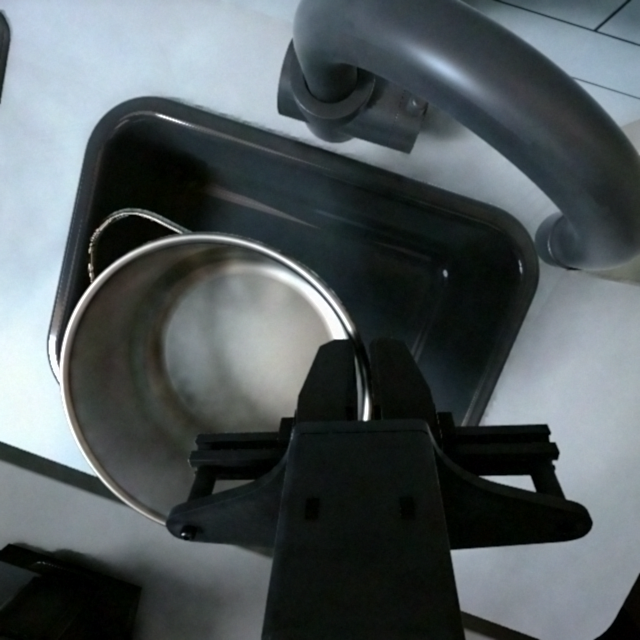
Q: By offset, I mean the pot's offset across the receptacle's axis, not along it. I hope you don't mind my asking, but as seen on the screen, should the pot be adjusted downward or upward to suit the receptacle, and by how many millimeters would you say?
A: Upward, 13.7 mm
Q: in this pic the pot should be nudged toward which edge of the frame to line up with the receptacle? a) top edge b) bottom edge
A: a
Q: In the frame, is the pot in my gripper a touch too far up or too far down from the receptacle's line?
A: down
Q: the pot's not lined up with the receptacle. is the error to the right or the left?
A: to the left
